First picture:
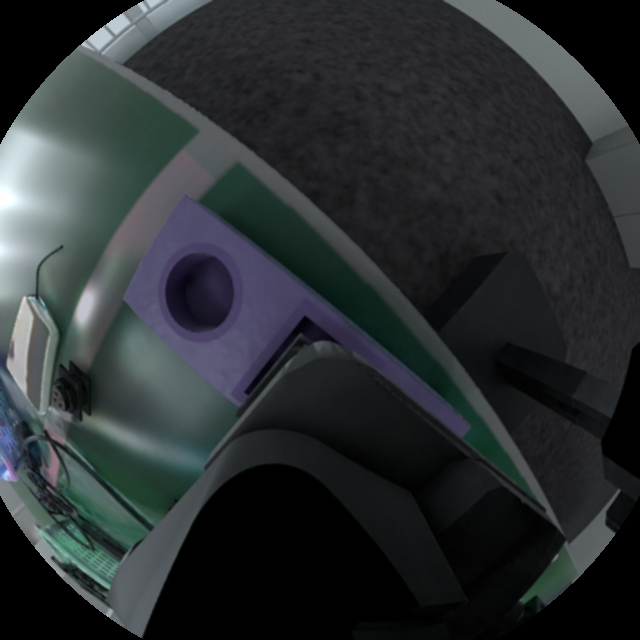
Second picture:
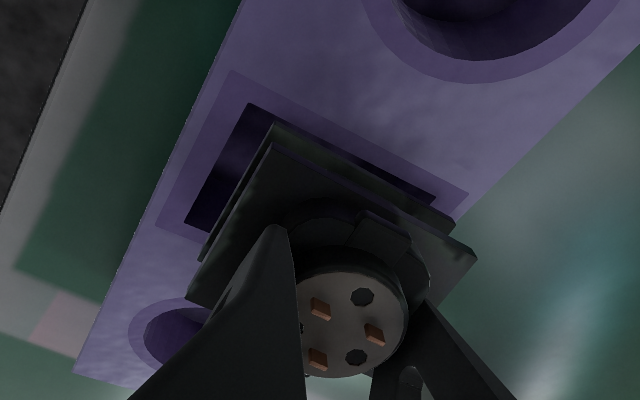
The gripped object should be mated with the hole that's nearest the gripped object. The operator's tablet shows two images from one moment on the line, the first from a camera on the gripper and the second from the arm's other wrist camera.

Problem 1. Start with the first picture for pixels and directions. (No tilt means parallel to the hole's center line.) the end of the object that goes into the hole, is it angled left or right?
left

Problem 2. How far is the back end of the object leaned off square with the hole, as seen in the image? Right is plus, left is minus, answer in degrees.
14°

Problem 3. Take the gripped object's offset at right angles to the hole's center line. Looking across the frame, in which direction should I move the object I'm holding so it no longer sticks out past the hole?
To the right.

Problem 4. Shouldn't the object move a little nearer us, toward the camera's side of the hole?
Yes

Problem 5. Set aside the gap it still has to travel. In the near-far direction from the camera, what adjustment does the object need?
Move it nearer the camera.

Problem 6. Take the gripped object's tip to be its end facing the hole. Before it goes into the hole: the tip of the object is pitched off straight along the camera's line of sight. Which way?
Toward the lens
